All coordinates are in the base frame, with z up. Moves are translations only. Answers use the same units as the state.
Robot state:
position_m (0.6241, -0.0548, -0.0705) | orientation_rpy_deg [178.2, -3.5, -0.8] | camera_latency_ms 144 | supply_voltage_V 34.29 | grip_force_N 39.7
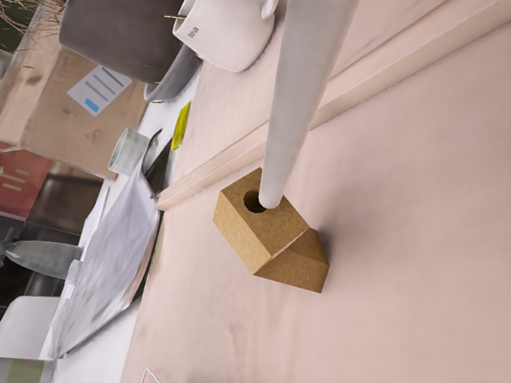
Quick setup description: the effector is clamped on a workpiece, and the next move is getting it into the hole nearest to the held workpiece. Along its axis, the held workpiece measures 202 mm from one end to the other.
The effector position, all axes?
(0.6241, -0.0548, -0.0705)
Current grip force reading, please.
39.7 N
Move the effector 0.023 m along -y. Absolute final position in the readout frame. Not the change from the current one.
(0.6241, -0.0778, -0.0705)
